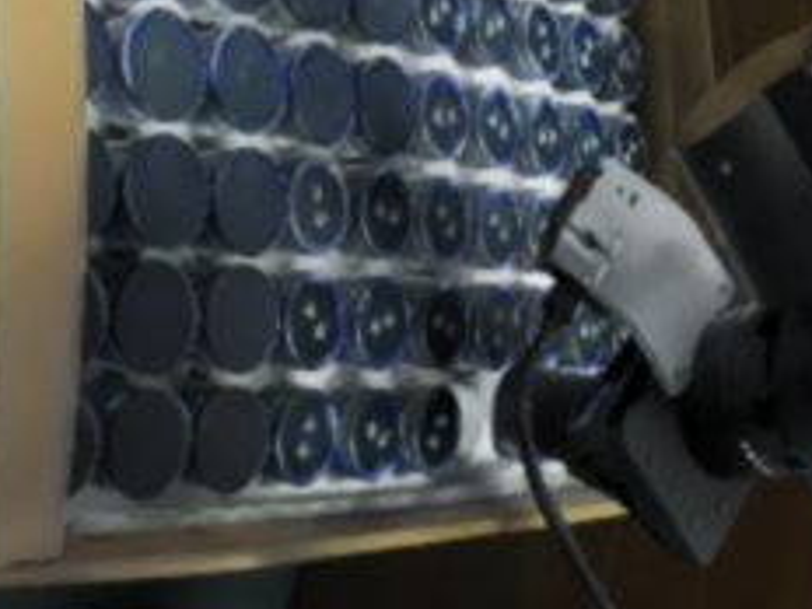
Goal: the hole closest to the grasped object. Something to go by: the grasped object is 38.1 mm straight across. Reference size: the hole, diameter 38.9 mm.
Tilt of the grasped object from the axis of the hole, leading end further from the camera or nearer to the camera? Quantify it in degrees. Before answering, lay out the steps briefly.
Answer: If it were straight, the grasped object would be seen about 56° from end-on
It's seen about 50° from end-on
Its back end leans 56 - 50 = 6° nearer to the camera, so its leading end points further from the camera
Answer: 6° further
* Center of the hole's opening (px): [461, 423]
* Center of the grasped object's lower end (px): [515, 405]
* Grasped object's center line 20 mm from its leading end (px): [545, 411]
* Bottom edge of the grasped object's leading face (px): [507, 448]
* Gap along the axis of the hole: 24.8 mm
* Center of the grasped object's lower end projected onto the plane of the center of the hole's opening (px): [475, 399]
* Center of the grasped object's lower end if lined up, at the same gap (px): [501, 429]
